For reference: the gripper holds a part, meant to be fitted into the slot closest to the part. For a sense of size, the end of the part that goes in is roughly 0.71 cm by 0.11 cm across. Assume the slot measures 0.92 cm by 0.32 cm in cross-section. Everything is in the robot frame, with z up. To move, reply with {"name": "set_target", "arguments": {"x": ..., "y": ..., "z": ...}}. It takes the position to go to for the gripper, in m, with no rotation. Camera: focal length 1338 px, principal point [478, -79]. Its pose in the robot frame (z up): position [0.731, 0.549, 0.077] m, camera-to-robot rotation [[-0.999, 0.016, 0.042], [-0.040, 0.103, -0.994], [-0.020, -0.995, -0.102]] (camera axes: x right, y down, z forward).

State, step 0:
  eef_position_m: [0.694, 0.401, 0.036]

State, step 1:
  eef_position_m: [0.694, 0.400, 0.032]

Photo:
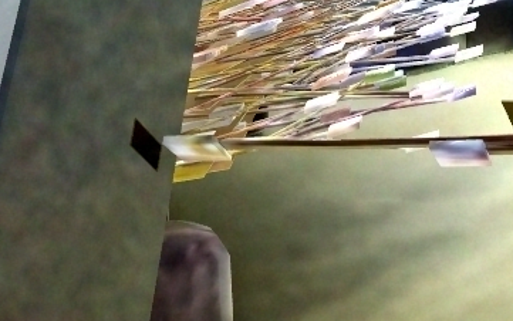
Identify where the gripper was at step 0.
[0.694, 0.401, 0.036]

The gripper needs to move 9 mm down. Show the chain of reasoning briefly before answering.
Now at [0.694, 0.400, 0.032]
Move by [0.000, 0.000, -0.009]
x: 0.694 + 0.000 = 0.694
y: 0.400 + 0.000 = 0.400
z: 0.032 - 0.009 = 0.023
Answer: {"name": "set_target", "arguments": {"x": 0.694, "y": 0.400, "z": 0.023}}

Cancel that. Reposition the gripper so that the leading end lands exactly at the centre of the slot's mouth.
{"name": "set_target", "arguments": {"x": 0.697, "y": 0.402, "z": 0.033}}
